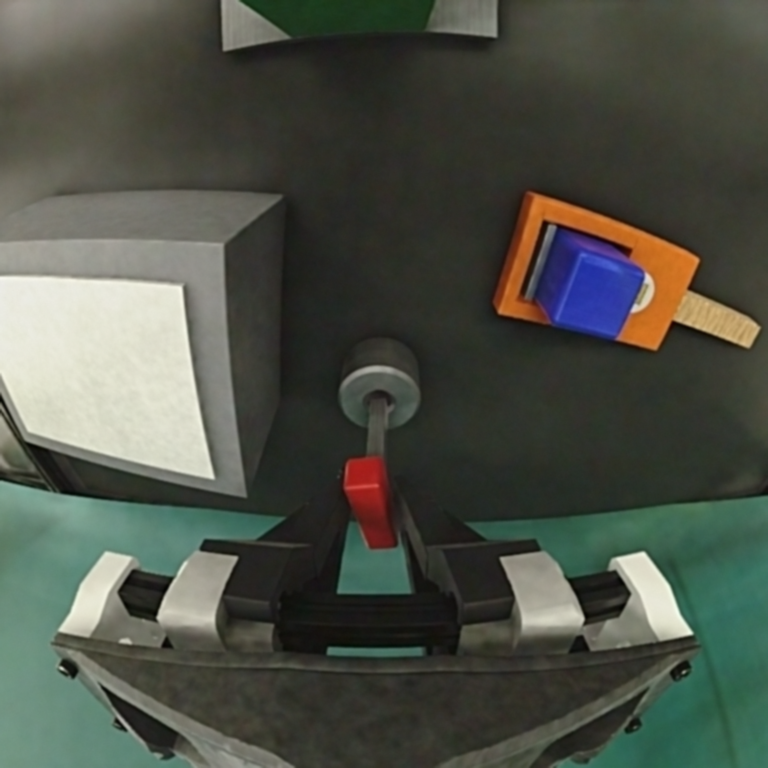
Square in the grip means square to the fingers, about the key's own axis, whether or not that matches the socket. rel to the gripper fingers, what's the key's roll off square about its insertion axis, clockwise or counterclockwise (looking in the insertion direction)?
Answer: counterclockwise
